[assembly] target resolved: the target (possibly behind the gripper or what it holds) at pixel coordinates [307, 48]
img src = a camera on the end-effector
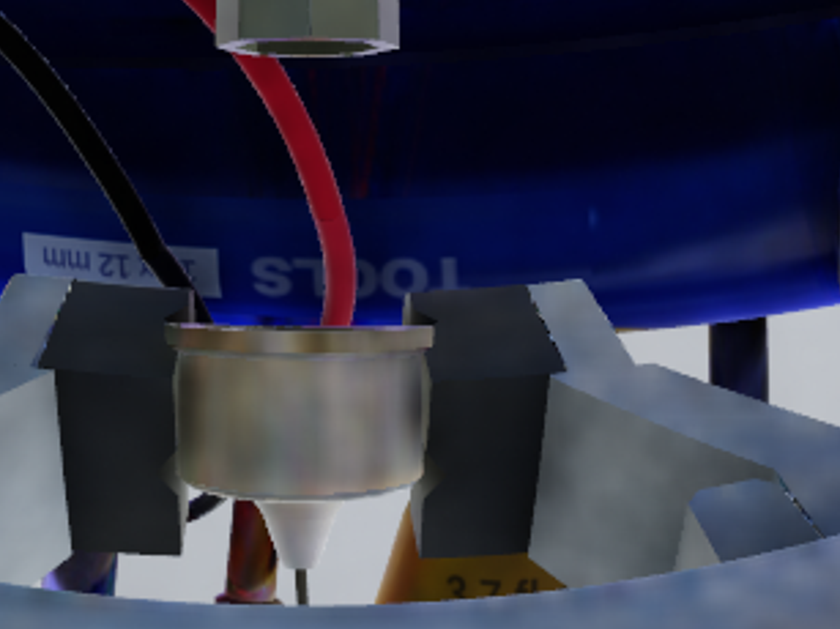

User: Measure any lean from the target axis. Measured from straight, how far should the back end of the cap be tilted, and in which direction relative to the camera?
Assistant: 7°, away from the camera
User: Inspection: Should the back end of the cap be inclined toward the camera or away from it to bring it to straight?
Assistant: The back end should be inclined 7° away from the camera.
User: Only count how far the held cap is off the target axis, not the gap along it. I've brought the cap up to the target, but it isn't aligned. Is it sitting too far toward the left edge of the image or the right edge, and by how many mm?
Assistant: The left edge, 0.8 mm
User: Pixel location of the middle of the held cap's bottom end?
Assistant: (299, 328)
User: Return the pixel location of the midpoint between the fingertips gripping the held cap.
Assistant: (298, 351)
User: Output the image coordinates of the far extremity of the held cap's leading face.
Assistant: (299, 326)
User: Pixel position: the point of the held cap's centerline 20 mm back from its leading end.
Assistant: (299, 575)
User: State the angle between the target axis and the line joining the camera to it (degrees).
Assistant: 83 deg
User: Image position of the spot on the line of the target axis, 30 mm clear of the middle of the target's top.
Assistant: (311, 433)
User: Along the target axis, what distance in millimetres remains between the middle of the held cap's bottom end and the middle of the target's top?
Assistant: 21.9 mm
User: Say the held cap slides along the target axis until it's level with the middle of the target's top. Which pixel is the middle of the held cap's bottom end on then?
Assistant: (297, 50)
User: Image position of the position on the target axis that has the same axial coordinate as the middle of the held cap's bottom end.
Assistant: (310, 332)
